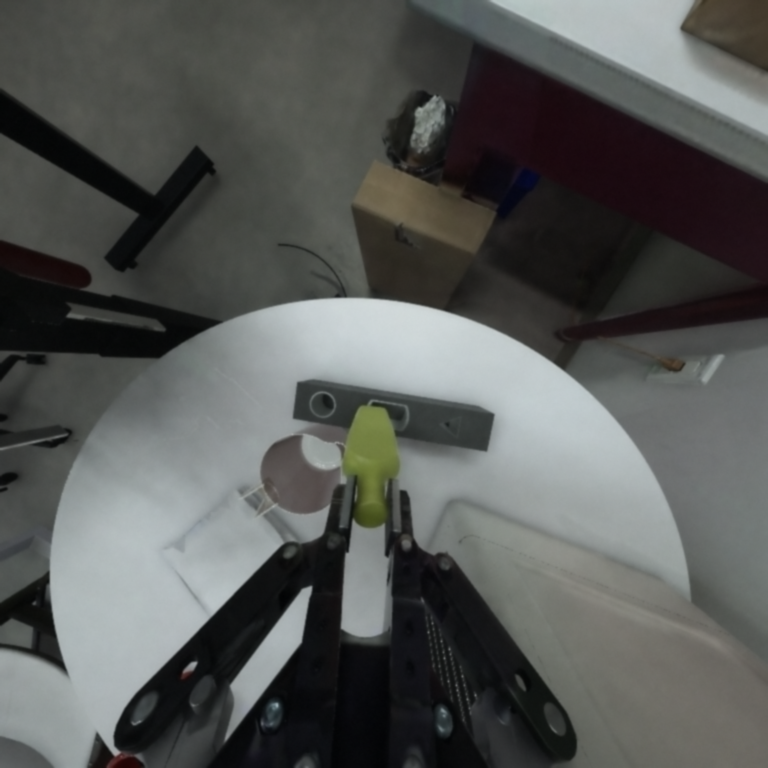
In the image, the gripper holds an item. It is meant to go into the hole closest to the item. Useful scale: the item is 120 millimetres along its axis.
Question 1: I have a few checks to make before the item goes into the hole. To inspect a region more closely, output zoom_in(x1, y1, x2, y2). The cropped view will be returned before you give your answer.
zoom_in(280, 360, 490, 570)
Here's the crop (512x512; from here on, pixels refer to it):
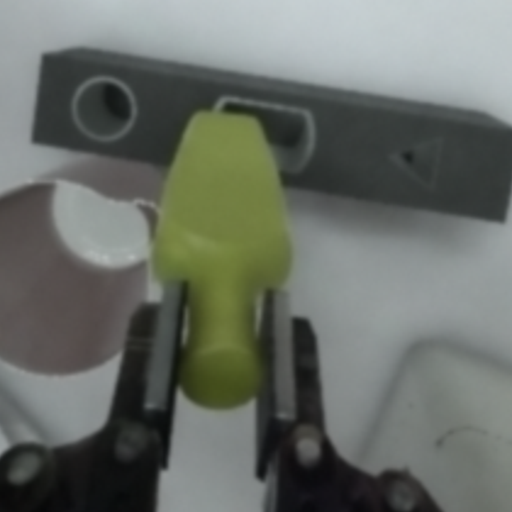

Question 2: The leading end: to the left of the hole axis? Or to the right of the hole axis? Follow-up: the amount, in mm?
left, 15.7 mm

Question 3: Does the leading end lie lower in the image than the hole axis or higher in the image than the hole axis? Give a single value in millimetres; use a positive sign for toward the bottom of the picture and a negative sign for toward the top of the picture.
-0.7

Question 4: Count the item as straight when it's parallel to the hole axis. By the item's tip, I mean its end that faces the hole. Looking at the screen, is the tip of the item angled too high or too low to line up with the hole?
Too high
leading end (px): (224, 136)
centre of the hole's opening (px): (260, 135)
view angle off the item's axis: 29 deg
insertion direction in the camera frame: [0.05, -0.08, 1.00]
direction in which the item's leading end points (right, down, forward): [-0.04, -0.36, 0.93]
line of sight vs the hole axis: 13 deg

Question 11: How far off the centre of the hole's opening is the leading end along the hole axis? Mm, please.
Can't tell exactly from nearly end-on: roughly 0 to 10 mm. A side view would settle it.
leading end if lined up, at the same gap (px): (260, 138)
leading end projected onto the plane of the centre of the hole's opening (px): (225, 133)
